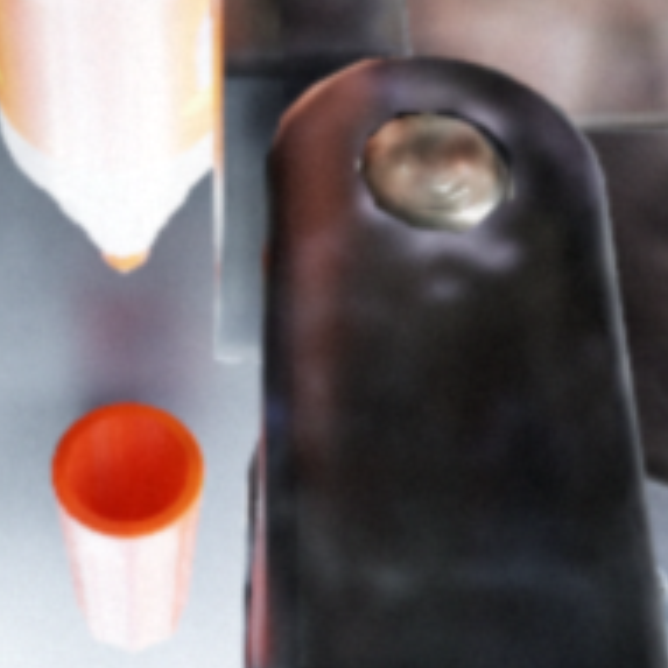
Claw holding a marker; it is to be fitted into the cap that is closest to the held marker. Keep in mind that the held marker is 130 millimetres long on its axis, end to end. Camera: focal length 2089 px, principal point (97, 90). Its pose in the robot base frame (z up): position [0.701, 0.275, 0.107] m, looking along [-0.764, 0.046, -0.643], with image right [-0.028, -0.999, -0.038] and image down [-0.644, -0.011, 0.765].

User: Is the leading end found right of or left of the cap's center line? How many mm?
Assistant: 0 mm
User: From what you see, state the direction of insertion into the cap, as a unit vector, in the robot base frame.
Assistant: [-1.00, 0.00, 0.00]
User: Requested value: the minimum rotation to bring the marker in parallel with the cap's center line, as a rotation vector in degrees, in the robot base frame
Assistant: [0, 10, 0]
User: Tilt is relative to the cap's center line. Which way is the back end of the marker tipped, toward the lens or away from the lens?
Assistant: Toward the lens
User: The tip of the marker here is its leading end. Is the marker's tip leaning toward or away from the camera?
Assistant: It's leaning away from the camera.
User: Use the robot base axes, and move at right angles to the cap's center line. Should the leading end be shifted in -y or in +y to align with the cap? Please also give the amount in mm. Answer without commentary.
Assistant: +y, 1 mm
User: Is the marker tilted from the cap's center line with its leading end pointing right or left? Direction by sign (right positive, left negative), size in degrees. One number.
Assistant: 1
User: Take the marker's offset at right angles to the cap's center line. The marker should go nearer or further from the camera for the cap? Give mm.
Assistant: Further, 5 mm.
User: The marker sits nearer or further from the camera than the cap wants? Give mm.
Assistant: Nearer, 5 mm.
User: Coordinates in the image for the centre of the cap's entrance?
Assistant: (127, 467)
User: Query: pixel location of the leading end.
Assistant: (125, 264)
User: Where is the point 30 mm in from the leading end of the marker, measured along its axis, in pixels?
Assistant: (114, 69)
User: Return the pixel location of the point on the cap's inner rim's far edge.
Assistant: (126, 414)
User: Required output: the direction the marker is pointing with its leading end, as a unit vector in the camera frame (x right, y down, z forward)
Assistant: [0.04, 0.50, 0.87]
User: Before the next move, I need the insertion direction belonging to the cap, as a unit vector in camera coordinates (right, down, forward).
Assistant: [0.03, 0.64, 0.76]
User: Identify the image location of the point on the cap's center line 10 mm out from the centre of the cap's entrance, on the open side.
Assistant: (125, 411)
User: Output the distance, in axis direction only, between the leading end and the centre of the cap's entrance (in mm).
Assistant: 39 mm
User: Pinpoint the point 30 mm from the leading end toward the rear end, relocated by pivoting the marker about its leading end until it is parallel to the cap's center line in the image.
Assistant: (117, 3)
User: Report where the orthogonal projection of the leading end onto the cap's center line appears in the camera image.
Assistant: (119, 216)
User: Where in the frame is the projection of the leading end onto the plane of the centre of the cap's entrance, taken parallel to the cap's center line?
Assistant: (133, 511)
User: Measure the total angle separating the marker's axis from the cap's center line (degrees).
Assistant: 10 deg
